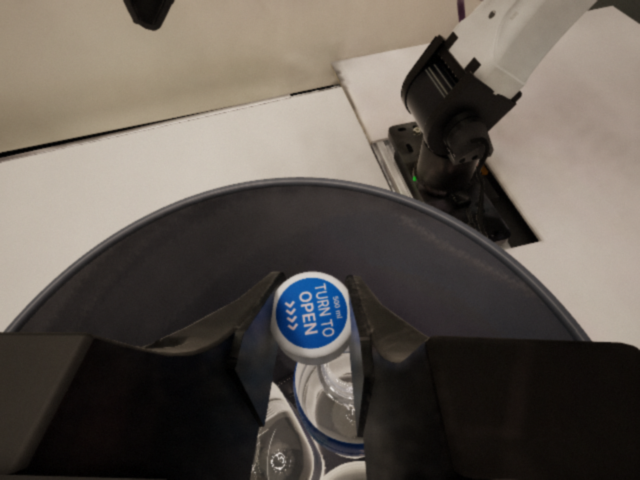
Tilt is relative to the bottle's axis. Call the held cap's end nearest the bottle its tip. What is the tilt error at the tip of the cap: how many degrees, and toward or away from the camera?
7° away from the camera

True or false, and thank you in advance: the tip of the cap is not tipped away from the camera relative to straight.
False

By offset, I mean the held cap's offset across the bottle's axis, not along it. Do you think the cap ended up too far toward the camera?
No

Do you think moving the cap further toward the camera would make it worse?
No

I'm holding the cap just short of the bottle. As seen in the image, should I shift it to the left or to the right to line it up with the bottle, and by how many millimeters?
To the right, 13.4 mm
